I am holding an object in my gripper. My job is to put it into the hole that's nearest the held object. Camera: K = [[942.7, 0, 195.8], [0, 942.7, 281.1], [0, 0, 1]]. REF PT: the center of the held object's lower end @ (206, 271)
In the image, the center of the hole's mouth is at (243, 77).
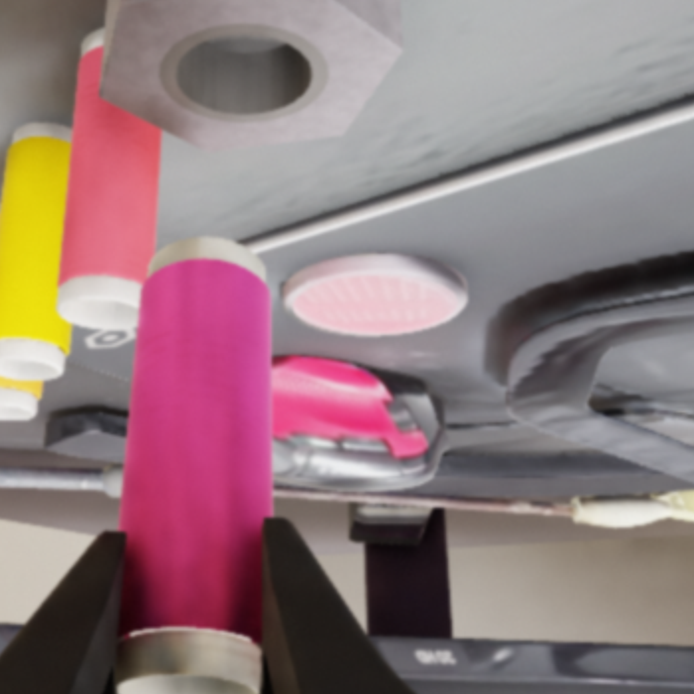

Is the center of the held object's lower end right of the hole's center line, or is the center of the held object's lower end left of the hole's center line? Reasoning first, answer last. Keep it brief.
Leading end at (206, 271), hole at (243, 77)
Gap along the axis ≈ 32.6 mm
Pushed straight in, it lands at (213, 81)
Its miss has a component of 30.3 px left
Scale that way ≈ 6.38 px/mm
Offset = 30.3 / 6.38 = 4.7 mm
Answer: Left
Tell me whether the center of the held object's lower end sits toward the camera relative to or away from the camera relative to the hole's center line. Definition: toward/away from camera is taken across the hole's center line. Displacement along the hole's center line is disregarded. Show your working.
Leading end at (206, 271), hole at (243, 77)
Gap along the axis ≈ 32.6 mm
Pushed straight in, it lands at (213, 81)
Its miss has a component of 5.0 px away from the camera
Scale that way ≈ 3.71 px/mm
Offset = 5.0 / 3.71 = 1.3 mm
Answer: Away
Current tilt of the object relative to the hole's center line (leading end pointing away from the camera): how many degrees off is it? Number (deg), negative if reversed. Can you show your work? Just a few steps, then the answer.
If it were straight, the object would be seen about 67° from end-on
It's seen about 53° from end-on
Its back end leans 67 - 53 = 14° toward the camera, so its leading end points away from the camera
Answer: +14
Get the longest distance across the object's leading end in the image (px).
117 px
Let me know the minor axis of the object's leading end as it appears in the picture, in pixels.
71 px
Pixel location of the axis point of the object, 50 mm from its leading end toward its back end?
(191, 624)
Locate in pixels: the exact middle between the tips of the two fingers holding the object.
(193, 564)
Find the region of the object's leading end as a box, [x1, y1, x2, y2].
[148, 234, 265, 305]
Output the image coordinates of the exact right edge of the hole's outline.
(312, 78)
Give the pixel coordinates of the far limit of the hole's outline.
(241, 114)
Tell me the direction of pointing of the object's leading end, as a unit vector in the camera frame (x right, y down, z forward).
[0.04, -0.80, 0.60]
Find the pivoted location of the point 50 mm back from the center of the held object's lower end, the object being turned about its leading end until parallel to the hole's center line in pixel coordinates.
(194, 642)
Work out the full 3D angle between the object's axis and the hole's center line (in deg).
14°
